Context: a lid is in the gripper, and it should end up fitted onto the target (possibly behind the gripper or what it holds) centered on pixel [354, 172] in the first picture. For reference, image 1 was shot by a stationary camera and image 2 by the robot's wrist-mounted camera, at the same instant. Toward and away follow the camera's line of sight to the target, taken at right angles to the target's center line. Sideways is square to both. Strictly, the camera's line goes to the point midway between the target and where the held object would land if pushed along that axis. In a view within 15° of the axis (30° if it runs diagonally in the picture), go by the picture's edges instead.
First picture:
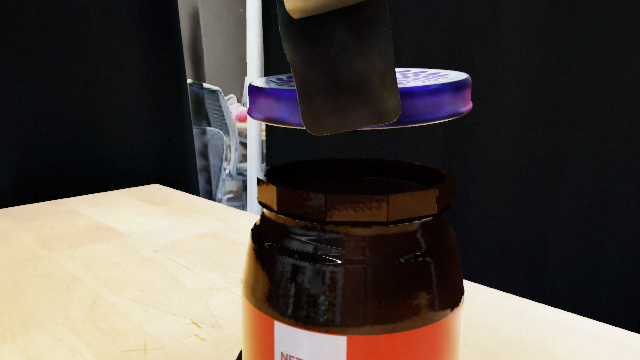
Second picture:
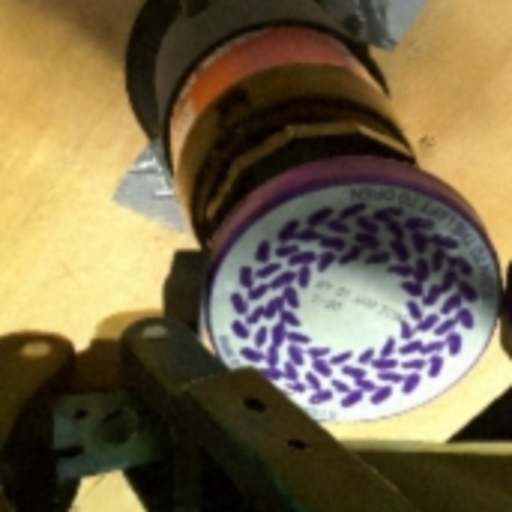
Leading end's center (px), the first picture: [357, 108]
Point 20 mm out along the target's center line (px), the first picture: [355, 107]
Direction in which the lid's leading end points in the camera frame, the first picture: [0.04, 0.95, 0.30]
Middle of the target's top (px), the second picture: [324, 240]
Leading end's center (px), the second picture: [346, 288]
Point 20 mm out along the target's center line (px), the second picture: [345, 286]
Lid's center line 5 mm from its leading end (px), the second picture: [350, 300]
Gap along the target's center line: 20.0 mm
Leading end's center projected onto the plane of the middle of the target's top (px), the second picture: [326, 241]
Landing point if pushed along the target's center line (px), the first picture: [356, 172]
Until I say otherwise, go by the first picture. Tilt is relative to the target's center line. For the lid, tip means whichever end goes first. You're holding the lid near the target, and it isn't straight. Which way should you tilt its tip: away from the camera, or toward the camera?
toward
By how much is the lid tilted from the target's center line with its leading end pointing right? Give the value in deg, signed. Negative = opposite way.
2
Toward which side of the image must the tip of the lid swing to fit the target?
Left
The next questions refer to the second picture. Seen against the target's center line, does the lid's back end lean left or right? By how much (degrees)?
Left, 5°
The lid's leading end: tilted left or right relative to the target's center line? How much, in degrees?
Right, 5°
